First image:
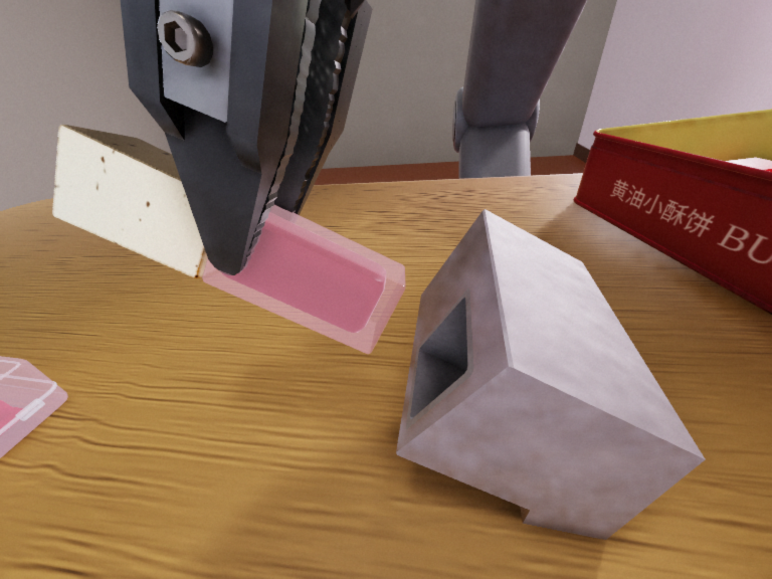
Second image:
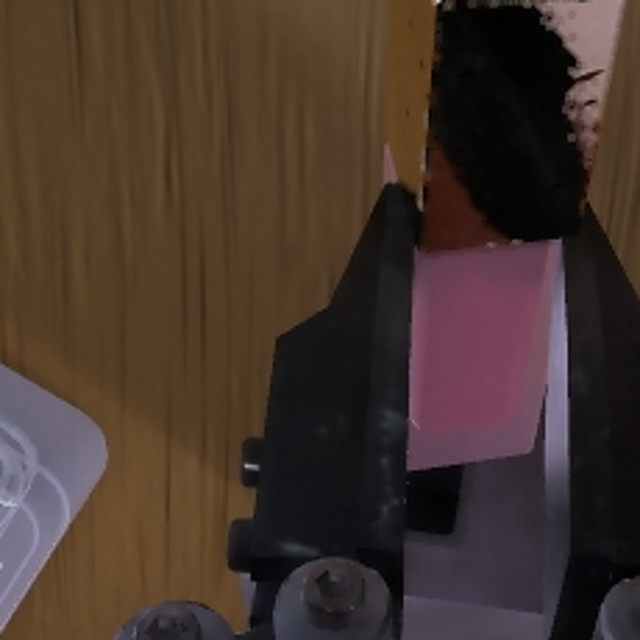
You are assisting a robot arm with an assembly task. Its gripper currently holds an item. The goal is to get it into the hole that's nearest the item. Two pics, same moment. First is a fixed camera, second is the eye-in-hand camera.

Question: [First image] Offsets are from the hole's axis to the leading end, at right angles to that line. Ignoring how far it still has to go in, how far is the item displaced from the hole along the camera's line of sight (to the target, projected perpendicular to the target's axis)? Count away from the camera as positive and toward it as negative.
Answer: +6.9 mm
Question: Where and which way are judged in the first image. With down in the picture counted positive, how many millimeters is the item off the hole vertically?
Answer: -6.2 mm
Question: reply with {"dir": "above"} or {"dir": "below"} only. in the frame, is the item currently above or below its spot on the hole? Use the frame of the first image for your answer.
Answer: {"dir": "above"}
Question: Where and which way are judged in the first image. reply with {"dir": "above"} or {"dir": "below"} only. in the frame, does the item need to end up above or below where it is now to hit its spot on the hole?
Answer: {"dir": "below"}
